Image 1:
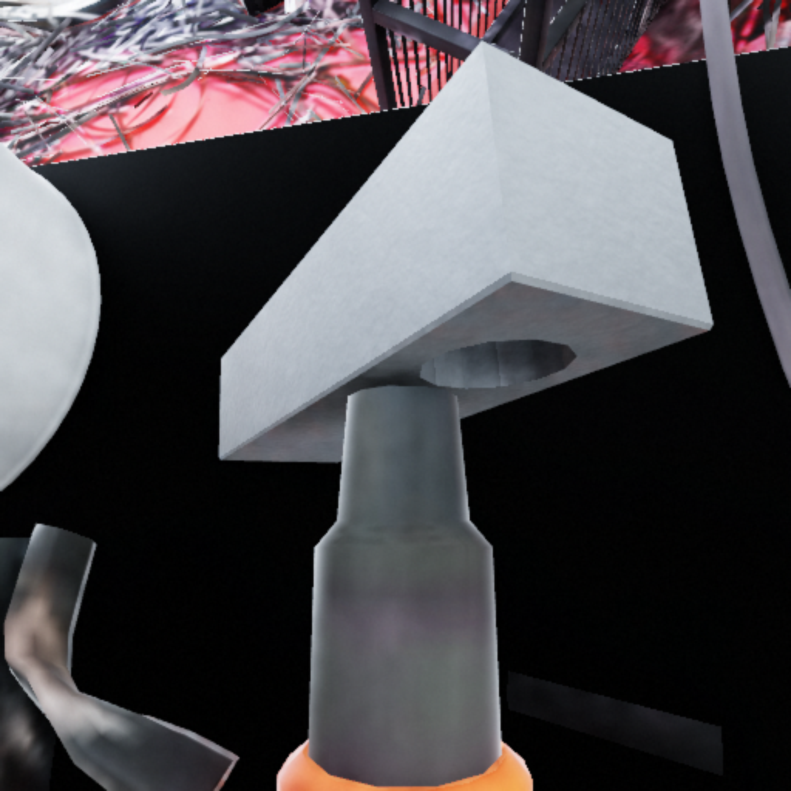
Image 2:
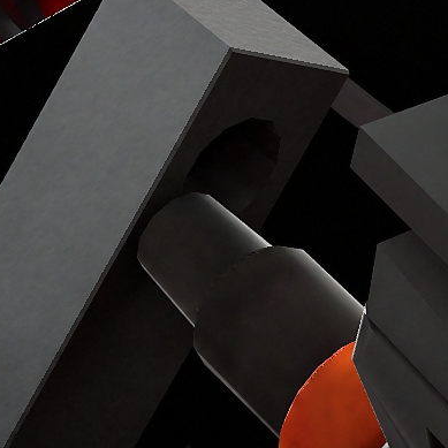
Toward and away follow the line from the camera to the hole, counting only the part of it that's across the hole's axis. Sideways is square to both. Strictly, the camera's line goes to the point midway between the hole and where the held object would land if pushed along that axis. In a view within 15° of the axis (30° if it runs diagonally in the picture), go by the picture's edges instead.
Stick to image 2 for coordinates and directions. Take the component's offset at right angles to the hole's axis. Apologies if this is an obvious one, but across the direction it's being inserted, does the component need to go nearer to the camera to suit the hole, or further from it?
further
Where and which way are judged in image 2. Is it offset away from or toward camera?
Toward
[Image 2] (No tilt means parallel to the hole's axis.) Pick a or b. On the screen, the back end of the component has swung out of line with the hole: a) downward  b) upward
a
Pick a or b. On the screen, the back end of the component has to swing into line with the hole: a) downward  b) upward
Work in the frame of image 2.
b
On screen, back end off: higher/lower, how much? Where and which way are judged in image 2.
Lower, 3°
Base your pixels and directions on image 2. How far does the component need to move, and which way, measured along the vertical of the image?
11.3 mm toward the top
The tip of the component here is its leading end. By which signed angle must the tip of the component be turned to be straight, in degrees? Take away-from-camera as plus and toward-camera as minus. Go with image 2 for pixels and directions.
-2°
